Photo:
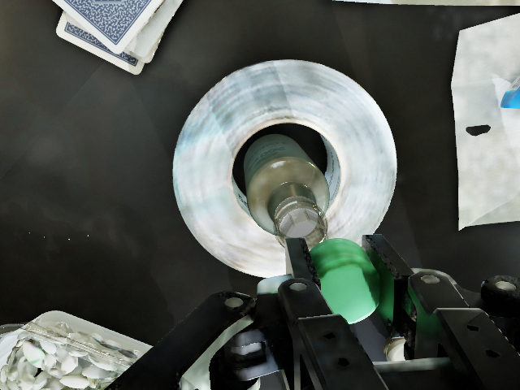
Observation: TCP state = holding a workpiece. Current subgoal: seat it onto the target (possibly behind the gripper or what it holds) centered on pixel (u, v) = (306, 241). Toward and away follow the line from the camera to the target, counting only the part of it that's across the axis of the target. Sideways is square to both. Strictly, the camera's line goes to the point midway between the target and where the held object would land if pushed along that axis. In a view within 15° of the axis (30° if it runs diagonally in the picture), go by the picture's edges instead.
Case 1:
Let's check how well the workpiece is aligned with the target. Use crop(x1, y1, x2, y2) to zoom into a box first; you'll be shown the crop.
crop(260, 180, 390, 310)
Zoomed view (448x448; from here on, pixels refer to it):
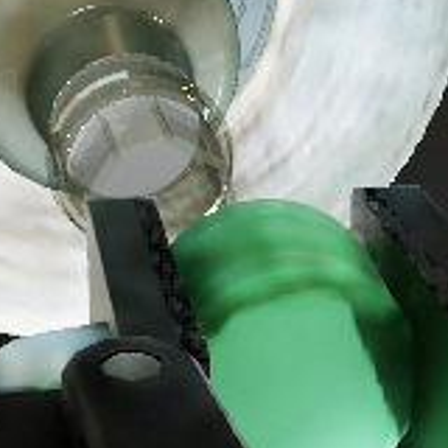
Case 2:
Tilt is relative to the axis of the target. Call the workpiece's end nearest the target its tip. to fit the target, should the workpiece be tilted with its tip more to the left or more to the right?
left
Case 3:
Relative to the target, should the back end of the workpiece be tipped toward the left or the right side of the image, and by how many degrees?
Toward the right side, 1.9 degrees
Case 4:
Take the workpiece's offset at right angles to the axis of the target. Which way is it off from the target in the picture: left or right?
Right
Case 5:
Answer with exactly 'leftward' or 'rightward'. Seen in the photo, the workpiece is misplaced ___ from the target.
rightward
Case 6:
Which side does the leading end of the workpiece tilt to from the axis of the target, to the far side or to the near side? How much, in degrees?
2.6° to the near side
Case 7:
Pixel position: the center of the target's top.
[161, 211]
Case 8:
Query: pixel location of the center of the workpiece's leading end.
[259, 302]
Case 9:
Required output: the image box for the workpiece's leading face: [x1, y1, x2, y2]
[145, 197, 374, 401]
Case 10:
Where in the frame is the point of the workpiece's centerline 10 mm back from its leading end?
[279, 349]
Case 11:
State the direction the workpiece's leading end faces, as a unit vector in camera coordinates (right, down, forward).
[-0.05, -0.33, 0.94]
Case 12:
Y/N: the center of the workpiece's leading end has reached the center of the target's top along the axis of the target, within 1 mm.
no
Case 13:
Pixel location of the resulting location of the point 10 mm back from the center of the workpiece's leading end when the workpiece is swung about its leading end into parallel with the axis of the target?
[281, 344]
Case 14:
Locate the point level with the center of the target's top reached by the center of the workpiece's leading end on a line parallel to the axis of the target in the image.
[212, 208]
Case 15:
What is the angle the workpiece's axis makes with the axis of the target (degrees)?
3.2
